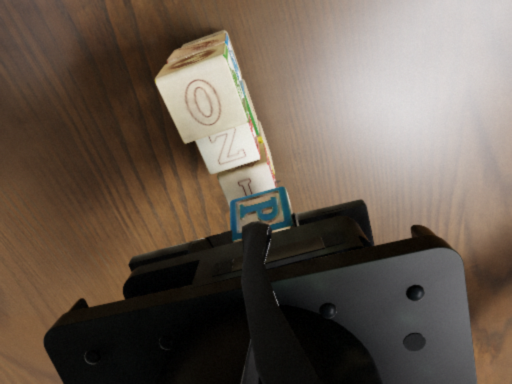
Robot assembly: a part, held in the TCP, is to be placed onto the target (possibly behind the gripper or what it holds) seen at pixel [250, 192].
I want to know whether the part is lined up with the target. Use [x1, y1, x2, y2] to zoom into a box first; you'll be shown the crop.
[190, 150, 320, 280]
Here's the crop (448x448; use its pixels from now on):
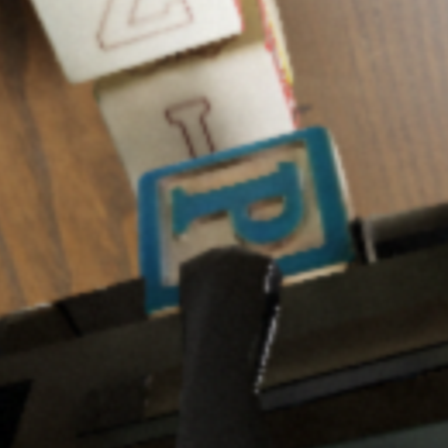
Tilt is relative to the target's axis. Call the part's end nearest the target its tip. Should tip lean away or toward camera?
away
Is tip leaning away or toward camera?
toward
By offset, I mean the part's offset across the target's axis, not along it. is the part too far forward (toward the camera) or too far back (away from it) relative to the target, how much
too far back, 2.0 mm
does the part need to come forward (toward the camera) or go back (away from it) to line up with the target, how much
forward, 2.0 mm
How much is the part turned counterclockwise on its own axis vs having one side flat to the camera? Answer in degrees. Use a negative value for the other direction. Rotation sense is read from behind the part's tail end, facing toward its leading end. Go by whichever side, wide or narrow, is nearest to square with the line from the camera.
9.6
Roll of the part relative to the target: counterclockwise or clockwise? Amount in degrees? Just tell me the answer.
Counterclockwise, 0.2 degrees
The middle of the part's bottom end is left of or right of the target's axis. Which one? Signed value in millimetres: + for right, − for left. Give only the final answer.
6.8
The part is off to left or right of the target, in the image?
Right
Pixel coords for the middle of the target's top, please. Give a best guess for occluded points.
(206,145)
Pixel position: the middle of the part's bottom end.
(257,216)
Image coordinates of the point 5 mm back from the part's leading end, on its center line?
(260,239)
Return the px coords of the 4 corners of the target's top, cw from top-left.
(92,98), (270,46), (314,189), (148,235)
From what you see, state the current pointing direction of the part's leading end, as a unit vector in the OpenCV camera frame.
[-0.07, -0.63, 0.77]
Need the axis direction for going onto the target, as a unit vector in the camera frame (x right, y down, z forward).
[-0.06, -0.52, 0.85]
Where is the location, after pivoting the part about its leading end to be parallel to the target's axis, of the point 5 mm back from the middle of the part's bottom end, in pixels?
(259,235)
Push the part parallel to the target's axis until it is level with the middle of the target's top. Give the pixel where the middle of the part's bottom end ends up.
(247,150)
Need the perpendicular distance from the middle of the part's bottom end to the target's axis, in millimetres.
7.0 mm
